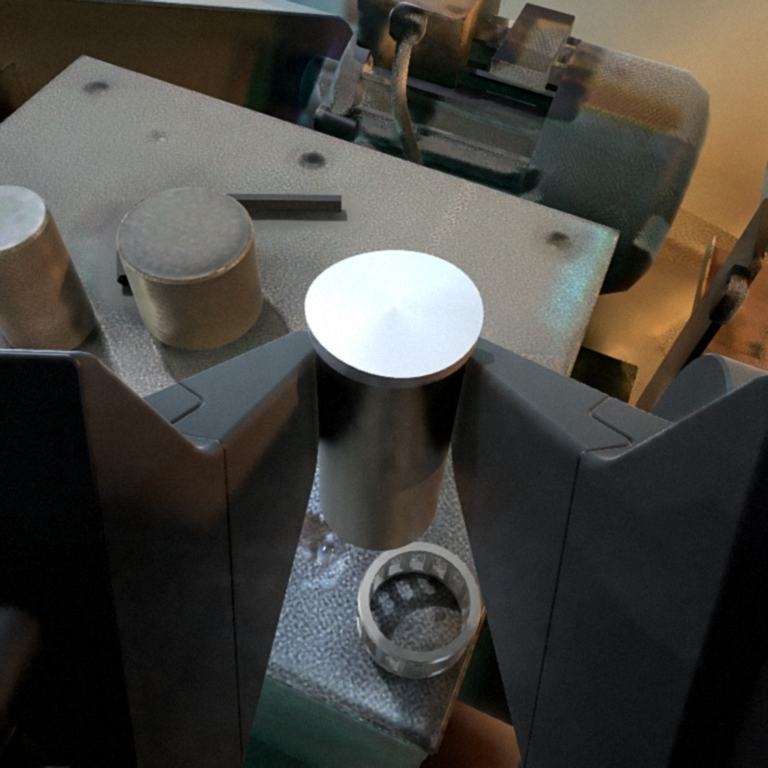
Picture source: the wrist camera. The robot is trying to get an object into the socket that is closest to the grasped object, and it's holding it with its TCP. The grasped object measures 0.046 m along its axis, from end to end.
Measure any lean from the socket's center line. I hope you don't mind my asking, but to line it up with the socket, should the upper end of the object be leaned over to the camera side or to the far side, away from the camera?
Camera side

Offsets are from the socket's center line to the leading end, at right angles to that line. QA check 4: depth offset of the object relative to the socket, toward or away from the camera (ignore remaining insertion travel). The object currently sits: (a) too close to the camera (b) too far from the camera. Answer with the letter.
b

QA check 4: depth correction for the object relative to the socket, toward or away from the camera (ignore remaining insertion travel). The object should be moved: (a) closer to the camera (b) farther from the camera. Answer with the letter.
a

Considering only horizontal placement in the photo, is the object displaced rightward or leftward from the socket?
It's displaced leftward.

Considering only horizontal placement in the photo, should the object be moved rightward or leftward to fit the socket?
It should be moved rightward.
